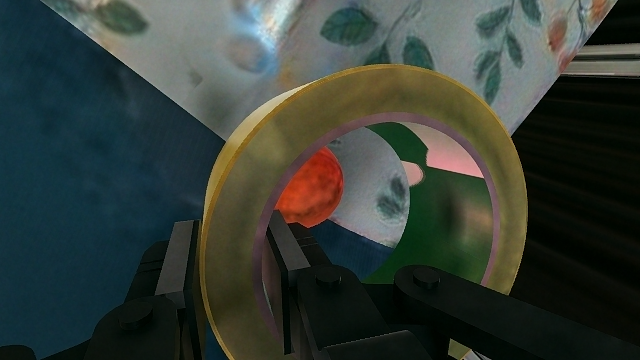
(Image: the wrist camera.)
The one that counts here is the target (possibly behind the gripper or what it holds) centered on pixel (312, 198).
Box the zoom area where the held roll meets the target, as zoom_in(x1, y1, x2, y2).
zoom_in(160, 20, 500, 360)
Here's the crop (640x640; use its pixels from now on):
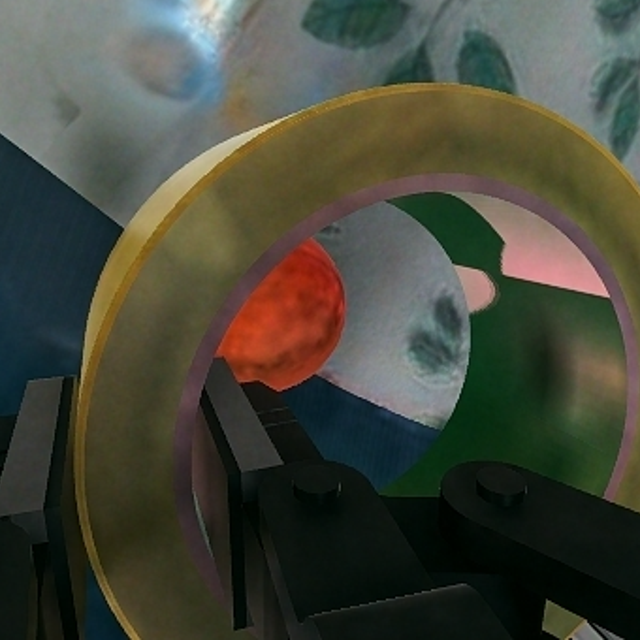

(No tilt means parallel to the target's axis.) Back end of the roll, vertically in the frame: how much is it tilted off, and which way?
8.5°, up

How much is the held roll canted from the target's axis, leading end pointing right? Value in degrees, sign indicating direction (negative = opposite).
0.9

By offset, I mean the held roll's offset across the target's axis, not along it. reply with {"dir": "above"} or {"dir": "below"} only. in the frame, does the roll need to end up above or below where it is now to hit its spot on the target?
{"dir": "below"}

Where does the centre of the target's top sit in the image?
(286, 336)

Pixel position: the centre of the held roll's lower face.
(327, 357)

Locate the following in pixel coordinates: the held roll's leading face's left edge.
(85, 391)

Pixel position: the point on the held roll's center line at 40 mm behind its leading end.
(412, 420)

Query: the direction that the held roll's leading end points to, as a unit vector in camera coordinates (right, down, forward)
[-0.31, -0.17, 0.94]

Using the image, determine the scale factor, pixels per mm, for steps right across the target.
3.8

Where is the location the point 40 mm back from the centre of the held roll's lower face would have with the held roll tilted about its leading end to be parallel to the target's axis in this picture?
(415, 452)

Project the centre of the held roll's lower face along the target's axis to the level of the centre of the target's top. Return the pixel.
(299, 327)
